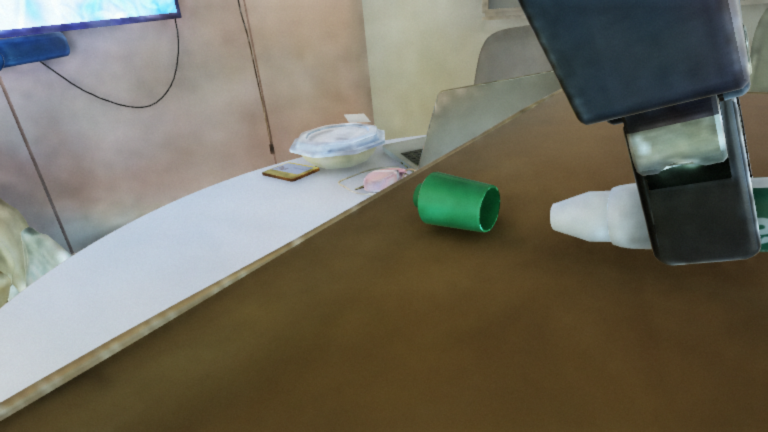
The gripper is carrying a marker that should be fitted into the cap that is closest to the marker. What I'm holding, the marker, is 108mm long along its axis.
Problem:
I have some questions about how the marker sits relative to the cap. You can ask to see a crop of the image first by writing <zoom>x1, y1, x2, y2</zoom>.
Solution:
<zoom>430, 70, 700, 340</zoom>
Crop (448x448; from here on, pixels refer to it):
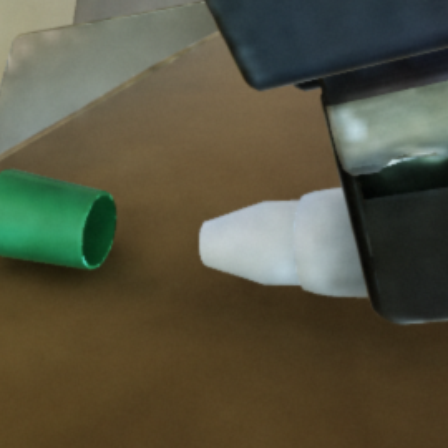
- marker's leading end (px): (206, 243)
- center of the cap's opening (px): (99, 230)
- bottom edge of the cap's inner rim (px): (91, 266)
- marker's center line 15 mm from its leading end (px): (295, 242)
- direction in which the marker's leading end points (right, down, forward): [-0.79, 0.01, 0.61]
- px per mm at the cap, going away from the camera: 2.1
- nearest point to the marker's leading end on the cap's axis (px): (210, 252)
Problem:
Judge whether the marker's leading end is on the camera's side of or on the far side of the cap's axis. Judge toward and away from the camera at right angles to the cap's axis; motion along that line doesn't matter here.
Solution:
camera's side
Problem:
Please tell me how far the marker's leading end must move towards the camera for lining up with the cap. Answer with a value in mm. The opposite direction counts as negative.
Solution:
-4
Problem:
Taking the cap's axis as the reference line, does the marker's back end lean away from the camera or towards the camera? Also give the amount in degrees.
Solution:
1.1° towards
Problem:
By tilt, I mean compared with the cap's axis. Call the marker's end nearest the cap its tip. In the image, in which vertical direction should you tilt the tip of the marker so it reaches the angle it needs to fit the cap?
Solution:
Up
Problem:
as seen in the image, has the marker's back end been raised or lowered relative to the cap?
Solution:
it's been raised.
